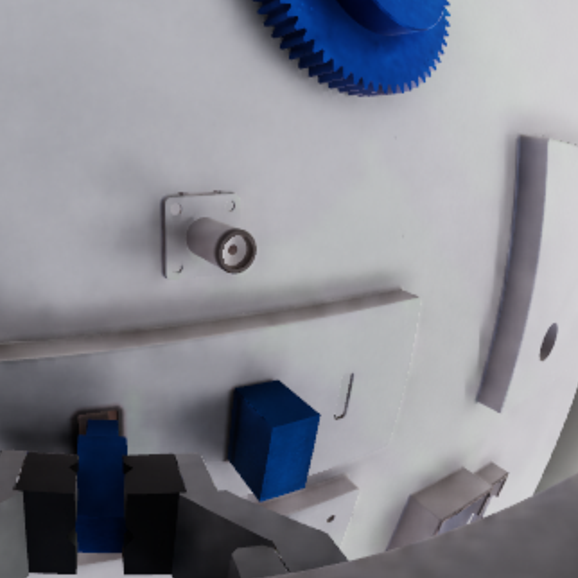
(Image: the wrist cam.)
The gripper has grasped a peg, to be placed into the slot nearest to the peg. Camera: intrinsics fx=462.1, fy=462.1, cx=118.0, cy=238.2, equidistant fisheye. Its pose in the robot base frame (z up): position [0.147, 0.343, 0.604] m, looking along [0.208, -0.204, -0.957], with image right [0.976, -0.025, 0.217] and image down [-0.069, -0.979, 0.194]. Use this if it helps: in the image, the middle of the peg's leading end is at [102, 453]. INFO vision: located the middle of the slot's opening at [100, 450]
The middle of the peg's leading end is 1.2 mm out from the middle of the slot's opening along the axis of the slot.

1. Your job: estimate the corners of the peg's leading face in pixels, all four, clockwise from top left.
[87, 419], [117, 419], [116, 484], [88, 484]
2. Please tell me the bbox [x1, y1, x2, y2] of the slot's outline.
[77, 410, 120, 485]
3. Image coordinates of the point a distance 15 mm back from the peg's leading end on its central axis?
[102, 496]
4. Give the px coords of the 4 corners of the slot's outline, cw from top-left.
[77, 415], [118, 410], [120, 480], [83, 485]
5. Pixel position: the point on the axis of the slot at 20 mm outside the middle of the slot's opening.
[120, 511]
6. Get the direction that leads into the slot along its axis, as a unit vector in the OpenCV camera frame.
[-0.22, -0.19, 0.96]
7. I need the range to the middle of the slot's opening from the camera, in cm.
10.5 cm
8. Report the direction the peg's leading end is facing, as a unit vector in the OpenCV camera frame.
[-0.03, -0.14, 0.99]
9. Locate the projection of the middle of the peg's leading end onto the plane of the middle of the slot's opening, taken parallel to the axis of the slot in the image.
[101, 450]
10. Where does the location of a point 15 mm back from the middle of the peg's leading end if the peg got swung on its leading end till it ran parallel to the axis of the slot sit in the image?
[117, 498]
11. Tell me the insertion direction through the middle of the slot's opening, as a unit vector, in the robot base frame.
[0.00, 0.00, -1.00]
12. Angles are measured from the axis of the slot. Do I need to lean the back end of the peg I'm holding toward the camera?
No.
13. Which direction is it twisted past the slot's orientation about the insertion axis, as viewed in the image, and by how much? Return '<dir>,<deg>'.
clockwise,3
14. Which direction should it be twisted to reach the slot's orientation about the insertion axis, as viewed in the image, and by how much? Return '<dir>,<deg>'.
counterclockwise,3
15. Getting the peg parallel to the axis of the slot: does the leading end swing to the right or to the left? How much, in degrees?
10 degrees left
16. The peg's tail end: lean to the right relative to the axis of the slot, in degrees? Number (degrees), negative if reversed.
-10
